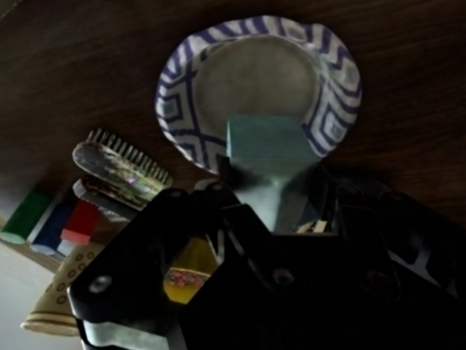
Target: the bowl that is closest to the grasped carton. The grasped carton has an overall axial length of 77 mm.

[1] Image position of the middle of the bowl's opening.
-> [255, 120]

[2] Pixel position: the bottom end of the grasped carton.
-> [258, 143]

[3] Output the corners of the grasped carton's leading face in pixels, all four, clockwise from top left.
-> [227, 113], [295, 115], [284, 168], [226, 168]

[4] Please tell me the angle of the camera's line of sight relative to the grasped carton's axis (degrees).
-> 35 degrees

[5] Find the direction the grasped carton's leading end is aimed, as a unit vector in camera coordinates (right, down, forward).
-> [-0.04, -0.59, 0.80]

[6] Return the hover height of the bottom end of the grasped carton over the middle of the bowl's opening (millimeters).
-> 6.1 mm

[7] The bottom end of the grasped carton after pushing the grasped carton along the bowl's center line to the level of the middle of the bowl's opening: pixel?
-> [258, 138]

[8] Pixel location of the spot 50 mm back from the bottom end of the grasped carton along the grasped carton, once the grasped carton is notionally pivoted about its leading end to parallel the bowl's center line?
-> [260, 195]

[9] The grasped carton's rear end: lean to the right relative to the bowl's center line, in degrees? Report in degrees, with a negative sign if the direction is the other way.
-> 6

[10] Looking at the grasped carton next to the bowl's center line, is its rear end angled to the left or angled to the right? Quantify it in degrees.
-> right, 6 degrees

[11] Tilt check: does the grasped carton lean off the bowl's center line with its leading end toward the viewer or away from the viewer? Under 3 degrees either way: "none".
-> away

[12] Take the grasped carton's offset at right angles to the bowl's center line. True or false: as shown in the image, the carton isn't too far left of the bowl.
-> True

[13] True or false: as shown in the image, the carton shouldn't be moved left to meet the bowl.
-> False

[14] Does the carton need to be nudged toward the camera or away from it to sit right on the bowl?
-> Toward it

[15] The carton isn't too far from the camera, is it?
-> Yes, it is.

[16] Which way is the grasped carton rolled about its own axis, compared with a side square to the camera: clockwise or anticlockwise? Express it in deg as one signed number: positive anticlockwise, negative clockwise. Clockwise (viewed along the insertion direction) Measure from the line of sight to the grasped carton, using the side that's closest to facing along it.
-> -15
